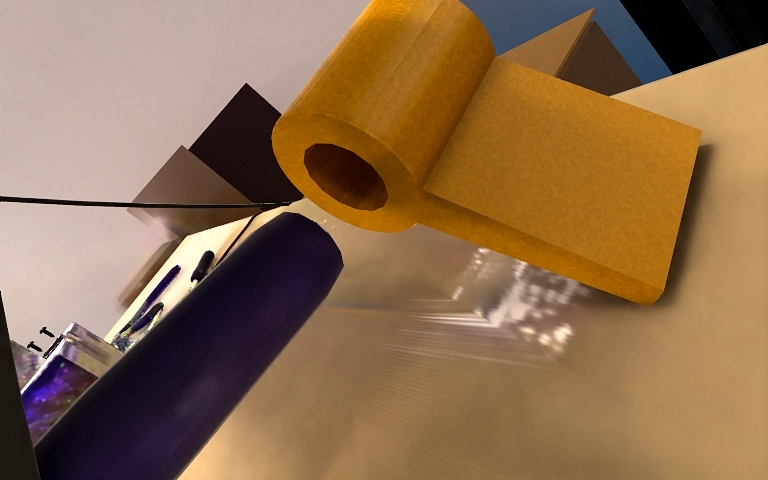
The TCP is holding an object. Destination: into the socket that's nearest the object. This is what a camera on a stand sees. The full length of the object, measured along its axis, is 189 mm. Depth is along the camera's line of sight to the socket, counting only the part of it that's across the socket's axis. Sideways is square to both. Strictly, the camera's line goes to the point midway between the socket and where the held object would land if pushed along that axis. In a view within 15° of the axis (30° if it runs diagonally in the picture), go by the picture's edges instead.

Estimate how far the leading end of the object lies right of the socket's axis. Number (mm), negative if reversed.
1.5
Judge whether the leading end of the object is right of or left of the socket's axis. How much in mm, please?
right, 1.5 mm
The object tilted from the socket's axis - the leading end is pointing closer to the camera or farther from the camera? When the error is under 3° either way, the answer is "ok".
farther
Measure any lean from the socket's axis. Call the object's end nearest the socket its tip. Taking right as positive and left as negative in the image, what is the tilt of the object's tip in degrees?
8°
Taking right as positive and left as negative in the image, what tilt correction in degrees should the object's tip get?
-8°
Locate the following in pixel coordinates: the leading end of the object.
[314, 238]
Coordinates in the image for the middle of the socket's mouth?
[345, 178]
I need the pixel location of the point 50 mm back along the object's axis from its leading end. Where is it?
[153, 415]
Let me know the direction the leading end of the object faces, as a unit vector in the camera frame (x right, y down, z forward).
[0.51, -0.64, 0.57]
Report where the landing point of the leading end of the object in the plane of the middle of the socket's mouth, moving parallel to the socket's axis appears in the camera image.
[353, 176]
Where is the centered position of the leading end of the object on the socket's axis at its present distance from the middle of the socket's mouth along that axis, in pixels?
[305, 239]
